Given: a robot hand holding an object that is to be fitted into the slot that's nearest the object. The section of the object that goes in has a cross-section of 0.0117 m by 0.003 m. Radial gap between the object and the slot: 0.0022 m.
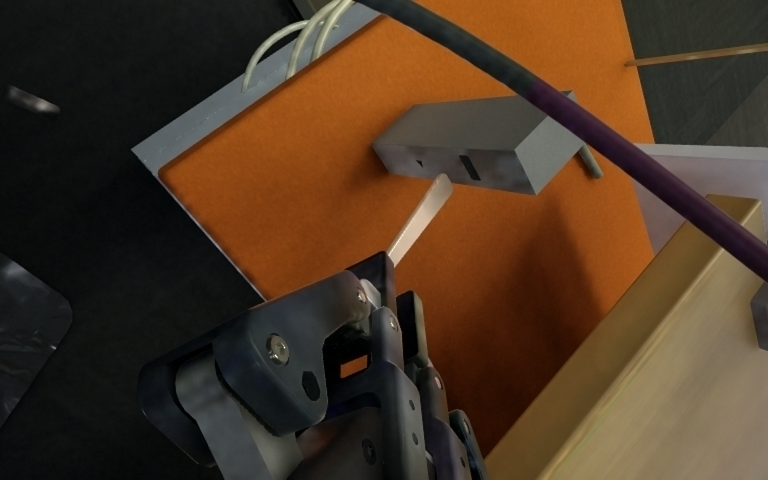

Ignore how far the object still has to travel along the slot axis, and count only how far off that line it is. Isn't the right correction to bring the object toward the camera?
Yes

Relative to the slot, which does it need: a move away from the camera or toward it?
toward

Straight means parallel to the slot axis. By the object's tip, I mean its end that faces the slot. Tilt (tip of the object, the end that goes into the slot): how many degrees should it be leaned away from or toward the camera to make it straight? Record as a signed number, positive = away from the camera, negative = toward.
-18.0°

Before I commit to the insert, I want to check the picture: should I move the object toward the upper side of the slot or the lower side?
Move it toward the lower side in the picture.

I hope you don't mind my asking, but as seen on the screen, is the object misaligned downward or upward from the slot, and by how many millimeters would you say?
Upward, 3.3 mm
